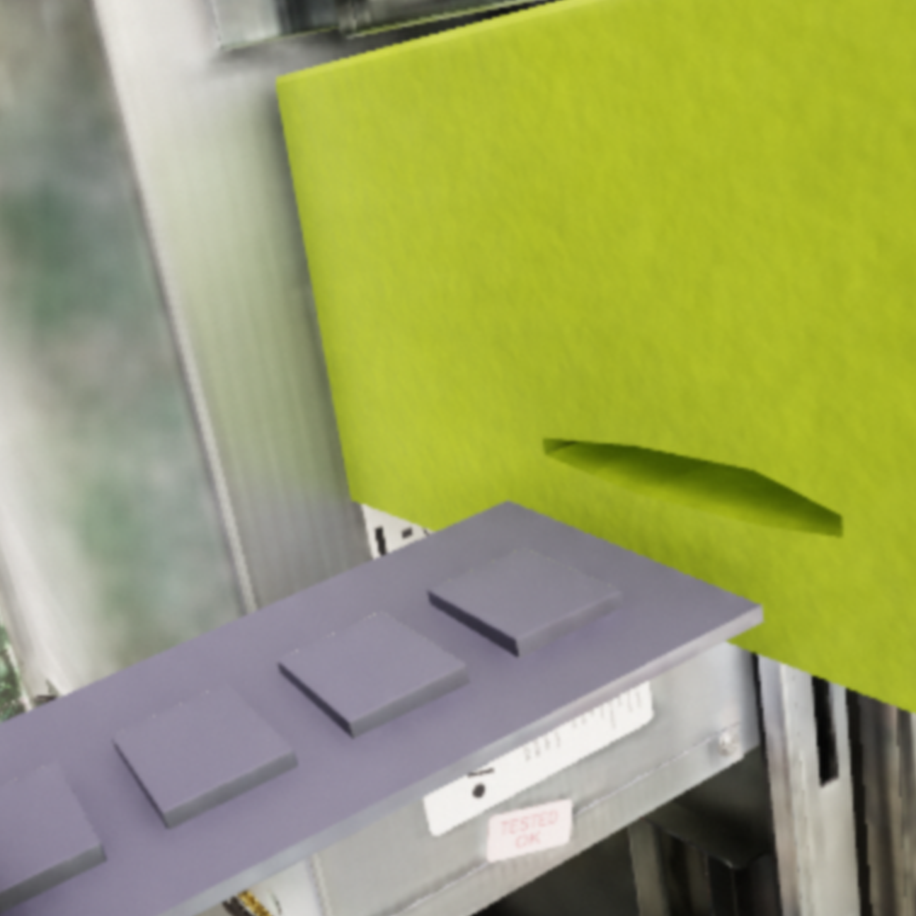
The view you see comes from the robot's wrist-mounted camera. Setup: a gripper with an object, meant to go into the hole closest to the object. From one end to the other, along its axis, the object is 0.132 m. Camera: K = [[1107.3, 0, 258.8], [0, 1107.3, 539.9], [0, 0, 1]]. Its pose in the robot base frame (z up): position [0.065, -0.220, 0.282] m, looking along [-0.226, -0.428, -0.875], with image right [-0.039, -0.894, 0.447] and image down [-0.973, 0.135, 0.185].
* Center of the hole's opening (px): (671, 478)
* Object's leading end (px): (617, 552)
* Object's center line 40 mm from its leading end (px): (165, 762)
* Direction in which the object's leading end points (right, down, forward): [0.89, -0.37, 0.28]
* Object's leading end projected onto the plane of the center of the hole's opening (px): (668, 529)
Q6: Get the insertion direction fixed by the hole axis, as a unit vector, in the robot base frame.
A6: [0.20, -0.98, 0.00]
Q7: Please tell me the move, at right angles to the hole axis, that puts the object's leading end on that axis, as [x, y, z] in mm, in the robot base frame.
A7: [4.5, 0.9, 0.9]
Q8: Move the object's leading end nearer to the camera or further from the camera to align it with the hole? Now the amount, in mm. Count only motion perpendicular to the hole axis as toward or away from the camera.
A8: Nearer, 2.8 mm
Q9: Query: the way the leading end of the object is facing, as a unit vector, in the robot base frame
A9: [0.26, -0.96, 0.08]
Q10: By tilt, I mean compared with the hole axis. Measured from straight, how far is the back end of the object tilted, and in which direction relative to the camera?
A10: 6°, away from the camera
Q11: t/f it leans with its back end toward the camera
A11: false
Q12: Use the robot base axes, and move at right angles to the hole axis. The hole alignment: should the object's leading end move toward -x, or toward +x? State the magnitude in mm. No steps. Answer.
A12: +x, 4.5 mm
